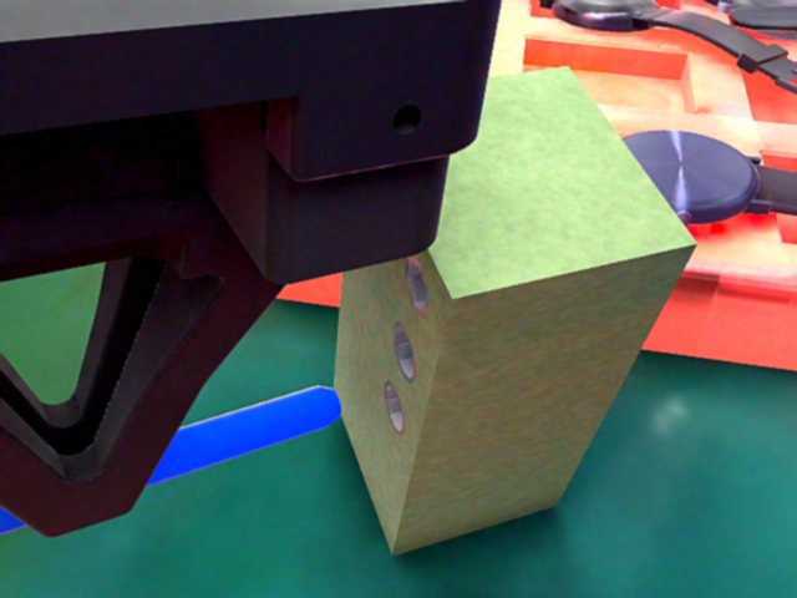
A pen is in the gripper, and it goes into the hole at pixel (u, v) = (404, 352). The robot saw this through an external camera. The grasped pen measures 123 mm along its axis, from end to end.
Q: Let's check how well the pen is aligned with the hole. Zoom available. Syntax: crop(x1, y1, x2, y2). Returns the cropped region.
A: crop(150, 250, 460, 560)
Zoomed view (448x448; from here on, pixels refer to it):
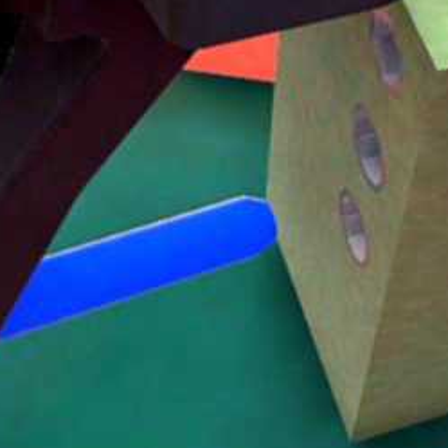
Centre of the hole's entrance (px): [368, 148]
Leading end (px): [268, 220]
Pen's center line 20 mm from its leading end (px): [120, 267]
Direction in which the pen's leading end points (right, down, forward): [0.87, -0.24, 0.42]
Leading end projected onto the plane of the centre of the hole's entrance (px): [358, 197]
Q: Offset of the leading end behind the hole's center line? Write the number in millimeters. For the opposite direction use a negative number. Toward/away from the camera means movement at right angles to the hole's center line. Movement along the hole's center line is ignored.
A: +10
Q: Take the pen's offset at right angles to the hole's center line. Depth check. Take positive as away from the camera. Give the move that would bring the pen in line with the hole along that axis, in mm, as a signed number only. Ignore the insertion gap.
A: -10
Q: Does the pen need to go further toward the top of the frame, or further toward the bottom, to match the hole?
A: Further toward the top
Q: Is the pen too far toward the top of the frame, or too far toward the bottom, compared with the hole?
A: Too far toward the bottom
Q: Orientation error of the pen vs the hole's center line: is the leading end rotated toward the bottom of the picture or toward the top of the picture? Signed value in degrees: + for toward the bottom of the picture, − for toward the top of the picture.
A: -3
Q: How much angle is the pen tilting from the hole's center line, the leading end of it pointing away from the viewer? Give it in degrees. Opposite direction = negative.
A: +8
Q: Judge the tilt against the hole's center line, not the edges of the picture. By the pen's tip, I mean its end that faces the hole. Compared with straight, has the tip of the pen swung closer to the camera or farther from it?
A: farther
